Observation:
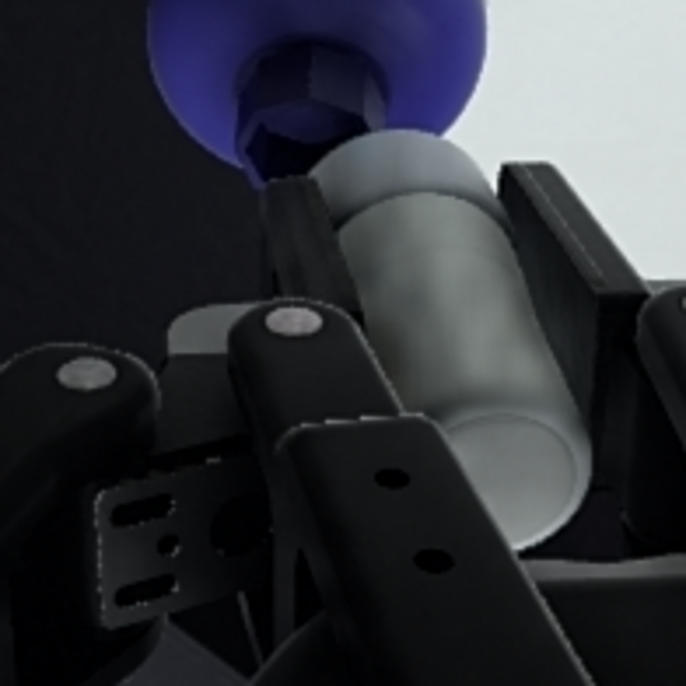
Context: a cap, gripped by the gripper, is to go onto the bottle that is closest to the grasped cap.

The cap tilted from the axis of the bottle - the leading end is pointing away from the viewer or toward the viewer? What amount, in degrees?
away, 18 degrees
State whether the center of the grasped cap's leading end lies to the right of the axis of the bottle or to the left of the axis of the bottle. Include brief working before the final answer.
Leading end at [391, 220], bottle at [307, 152]
Gap along the axis ≈ 15.4 mm
Pushed straight on, it lands at [391, 136]
Its miss has a component of 83.3 px to the right
Scale that way ≈ 7.64 px/mm
Offset = 83.3 / 7.64 = 10.9 mm
Answer: right
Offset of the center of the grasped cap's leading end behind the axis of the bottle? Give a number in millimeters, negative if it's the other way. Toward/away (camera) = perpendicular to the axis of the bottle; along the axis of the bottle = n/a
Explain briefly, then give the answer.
Leading end at [391, 220], bottle at [307, 152]
Gap along the axis ≈ 15.4 mm
Pushed straight on, it lands at [391, 136]
Its miss has a component of 19.0 px toward the viewer
Scale that way ≈ 5.56 px/mm
Offset = 19.0 / 5.56 = 3.4 mm
Answer: -3.4
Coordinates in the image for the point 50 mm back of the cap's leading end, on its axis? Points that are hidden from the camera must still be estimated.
[490, 473]
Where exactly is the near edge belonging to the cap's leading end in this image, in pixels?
[389, 127]
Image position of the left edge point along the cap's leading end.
[289, 224]
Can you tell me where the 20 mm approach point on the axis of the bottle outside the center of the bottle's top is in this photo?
[300, 262]
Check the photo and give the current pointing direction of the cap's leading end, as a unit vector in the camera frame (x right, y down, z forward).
[-0.02, -0.41, 0.91]
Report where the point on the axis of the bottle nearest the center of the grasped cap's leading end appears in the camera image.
[302, 235]
